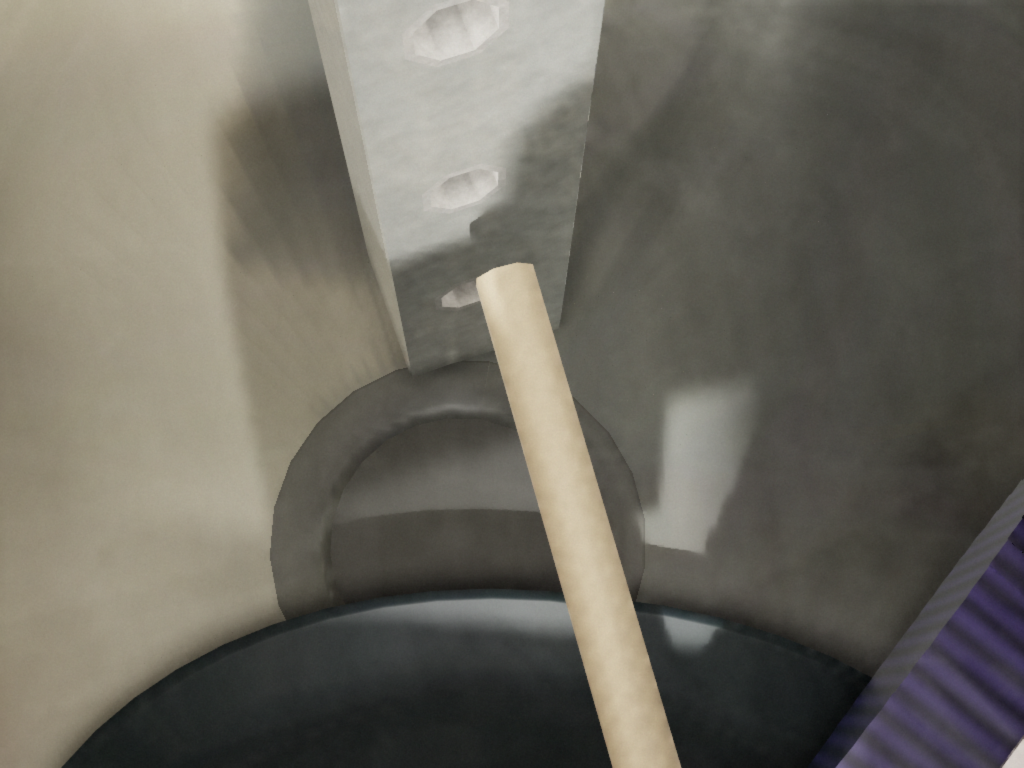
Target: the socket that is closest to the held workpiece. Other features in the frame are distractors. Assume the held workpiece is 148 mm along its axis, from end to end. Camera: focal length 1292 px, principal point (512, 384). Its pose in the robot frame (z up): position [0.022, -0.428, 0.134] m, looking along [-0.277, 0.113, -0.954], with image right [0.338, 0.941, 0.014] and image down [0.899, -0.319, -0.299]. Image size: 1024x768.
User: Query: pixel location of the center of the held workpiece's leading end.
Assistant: (504, 275)
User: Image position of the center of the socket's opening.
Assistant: (464, 189)
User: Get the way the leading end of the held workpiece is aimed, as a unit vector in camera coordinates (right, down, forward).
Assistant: [-0.27, -0.94, 0.23]
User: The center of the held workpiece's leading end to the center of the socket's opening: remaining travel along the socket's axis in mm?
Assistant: 16 mm
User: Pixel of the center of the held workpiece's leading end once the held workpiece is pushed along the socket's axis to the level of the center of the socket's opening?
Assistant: (474, 197)
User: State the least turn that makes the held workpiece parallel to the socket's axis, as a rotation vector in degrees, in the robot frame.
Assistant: [0, -3, 4]
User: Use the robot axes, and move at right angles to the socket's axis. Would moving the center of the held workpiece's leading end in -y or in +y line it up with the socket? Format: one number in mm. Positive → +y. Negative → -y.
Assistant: -2
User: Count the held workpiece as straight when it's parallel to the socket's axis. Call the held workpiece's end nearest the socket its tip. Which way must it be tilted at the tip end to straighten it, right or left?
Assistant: left
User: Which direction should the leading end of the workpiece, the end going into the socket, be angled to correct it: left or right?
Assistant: left
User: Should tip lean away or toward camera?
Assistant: away
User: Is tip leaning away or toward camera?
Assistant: toward
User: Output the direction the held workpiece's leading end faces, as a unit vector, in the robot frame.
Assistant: [-1.00, 0.07, 0.06]
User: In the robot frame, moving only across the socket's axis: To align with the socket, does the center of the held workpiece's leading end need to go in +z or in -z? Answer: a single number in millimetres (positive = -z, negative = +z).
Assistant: -4
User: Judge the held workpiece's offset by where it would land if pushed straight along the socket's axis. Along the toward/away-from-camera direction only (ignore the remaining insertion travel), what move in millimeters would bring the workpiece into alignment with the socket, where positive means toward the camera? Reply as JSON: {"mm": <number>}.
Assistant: {"mm": 5}
